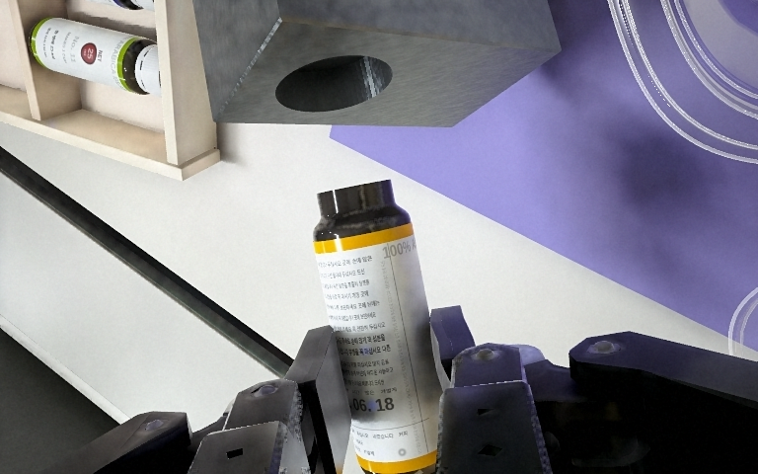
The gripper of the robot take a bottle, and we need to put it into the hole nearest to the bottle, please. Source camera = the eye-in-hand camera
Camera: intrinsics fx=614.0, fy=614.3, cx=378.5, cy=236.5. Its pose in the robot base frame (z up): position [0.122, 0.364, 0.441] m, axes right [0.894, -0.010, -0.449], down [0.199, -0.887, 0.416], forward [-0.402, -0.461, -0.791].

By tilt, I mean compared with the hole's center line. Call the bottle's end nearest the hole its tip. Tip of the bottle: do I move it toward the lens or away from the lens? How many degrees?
Away from the lens, 15°
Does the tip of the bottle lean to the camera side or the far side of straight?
It leans to the camera side, by 15°.
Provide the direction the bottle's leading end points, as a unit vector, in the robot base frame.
[-0.34, 0.90, -0.26]
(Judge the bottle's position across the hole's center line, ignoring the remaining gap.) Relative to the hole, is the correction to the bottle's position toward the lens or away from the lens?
Toward the lens
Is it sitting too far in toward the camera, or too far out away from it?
Too far out away from it
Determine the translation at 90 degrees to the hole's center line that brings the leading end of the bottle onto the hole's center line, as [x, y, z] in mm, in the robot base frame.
[4.9, 8.2, 9.0]
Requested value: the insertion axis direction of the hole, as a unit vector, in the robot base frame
[-0.45, 0.77, -0.45]
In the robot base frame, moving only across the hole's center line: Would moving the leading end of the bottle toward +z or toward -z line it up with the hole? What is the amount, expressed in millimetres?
9.0 mm +z
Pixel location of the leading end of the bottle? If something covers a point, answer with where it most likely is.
[353, 186]
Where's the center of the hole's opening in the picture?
[334, 86]
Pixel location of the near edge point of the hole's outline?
[328, 58]
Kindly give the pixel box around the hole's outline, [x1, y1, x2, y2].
[275, 55, 392, 111]
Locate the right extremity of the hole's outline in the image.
[392, 74]
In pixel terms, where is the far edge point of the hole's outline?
[339, 109]
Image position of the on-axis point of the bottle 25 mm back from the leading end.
[373, 288]
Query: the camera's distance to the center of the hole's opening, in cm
14.2 cm
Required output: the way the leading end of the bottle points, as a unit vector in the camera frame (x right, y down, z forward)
[-0.19, -0.98, -0.07]
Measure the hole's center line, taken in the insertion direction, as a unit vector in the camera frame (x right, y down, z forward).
[-0.21, -0.96, 0.19]
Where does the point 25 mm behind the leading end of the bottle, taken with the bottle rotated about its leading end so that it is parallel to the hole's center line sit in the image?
[375, 288]
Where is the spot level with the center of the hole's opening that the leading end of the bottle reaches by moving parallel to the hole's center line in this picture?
[337, 109]
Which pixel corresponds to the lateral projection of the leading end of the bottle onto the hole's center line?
[352, 170]
